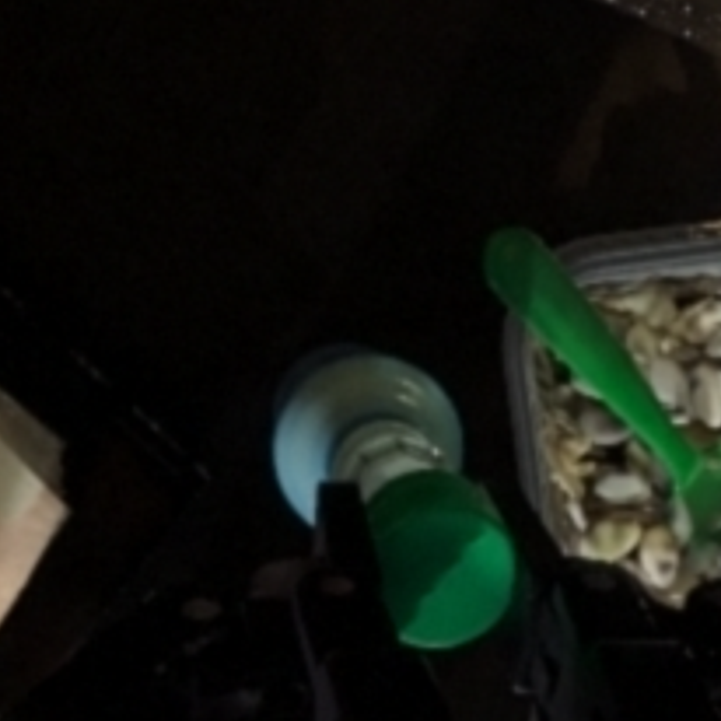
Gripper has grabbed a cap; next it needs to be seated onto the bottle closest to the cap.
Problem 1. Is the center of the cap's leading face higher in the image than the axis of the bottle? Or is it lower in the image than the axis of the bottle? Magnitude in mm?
Lower, 4 mm

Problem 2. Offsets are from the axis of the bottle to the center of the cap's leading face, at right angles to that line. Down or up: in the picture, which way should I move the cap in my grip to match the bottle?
up

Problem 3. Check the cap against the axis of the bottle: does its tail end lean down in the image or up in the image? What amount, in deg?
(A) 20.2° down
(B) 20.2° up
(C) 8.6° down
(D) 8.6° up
C

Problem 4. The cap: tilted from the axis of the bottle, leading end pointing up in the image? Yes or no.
Yes
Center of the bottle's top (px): x=406, y=505
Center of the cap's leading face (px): x=425, y=536
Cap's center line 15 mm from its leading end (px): x=440, y=571
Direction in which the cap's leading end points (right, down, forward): [0.03, -0.30, 0.95]
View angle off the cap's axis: 24.5°
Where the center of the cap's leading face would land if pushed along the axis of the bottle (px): x=419, y=527
